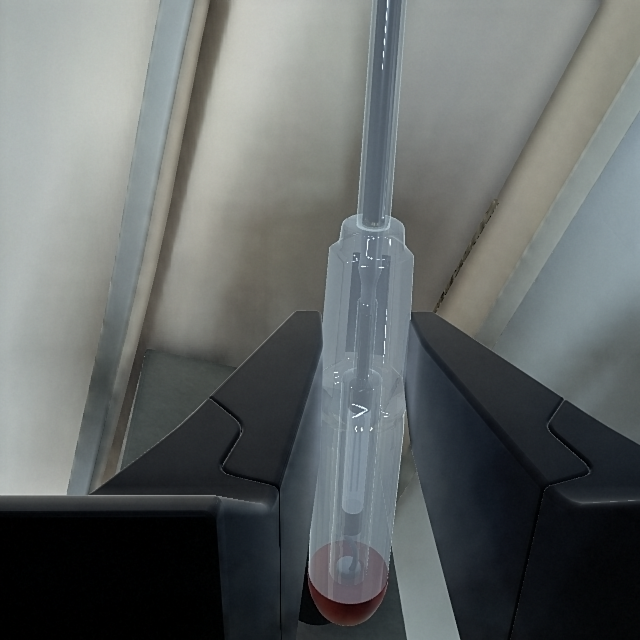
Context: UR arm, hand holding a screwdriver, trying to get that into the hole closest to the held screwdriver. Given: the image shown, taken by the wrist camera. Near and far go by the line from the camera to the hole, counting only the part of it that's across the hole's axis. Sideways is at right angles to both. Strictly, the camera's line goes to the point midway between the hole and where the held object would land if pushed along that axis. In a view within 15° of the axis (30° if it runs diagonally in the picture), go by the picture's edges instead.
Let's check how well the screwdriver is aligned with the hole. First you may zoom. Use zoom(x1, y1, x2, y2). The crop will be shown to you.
zoom(170, 270, 540, 640)
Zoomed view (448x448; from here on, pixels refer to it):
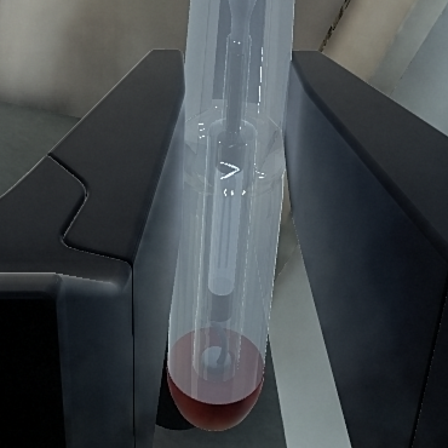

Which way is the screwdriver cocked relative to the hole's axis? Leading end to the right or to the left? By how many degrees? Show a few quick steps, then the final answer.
Leading end at (213, 401)
50 mm back along its center line: (231, 143)
If it were straight, that would be at (347, 187)
The difference has a component of 122.1 px to the left
At about 7.83 px/mm, that's 122.1 / 7.83 = 15.6 mm
Its rear end leans asin(15.6 / 50) = 18° that way, so its leading end points to the right
So: 18° right

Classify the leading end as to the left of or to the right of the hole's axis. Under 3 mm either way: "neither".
Right

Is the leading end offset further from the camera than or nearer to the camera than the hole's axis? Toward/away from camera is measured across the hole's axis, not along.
Nearer
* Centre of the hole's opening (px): (171, 387)
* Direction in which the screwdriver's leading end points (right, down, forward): [-0.03, 0.87, 0.49]
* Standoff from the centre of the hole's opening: 15.2 mm
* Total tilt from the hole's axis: 18°
